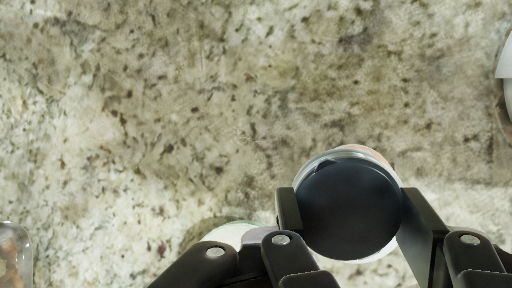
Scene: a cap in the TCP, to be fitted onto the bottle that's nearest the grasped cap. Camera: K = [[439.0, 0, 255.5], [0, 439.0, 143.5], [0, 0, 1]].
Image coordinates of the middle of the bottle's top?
(353, 222)
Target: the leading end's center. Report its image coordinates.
(342, 197)
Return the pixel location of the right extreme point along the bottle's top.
(393, 224)
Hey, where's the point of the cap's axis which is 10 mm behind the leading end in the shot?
(346, 208)
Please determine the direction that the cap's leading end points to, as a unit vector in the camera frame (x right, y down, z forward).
[0.03, -0.27, 0.96]
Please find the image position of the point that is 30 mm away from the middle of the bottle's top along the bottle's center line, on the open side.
(353, 243)
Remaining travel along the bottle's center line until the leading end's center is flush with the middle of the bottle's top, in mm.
Can't tell exactly from nearly end-on: probably 0 to 14 mm. A look from the side would help.
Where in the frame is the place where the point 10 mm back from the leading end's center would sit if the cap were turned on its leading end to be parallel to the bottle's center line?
(341, 202)
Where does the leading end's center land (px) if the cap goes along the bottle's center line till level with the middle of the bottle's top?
(342, 192)
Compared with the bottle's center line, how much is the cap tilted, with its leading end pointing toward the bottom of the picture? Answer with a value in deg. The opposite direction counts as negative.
-12
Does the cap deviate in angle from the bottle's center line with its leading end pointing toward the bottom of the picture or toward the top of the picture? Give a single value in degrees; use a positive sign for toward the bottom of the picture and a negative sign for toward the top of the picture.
-12
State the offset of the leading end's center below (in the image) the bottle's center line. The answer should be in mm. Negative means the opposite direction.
-12.2
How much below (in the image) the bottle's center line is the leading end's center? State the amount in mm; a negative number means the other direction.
-12.2
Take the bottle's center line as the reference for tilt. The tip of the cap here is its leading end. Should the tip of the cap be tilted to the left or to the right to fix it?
The tip should be tilted to the right.
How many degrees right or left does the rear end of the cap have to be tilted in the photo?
10° left.
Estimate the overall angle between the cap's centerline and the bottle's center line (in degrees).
16
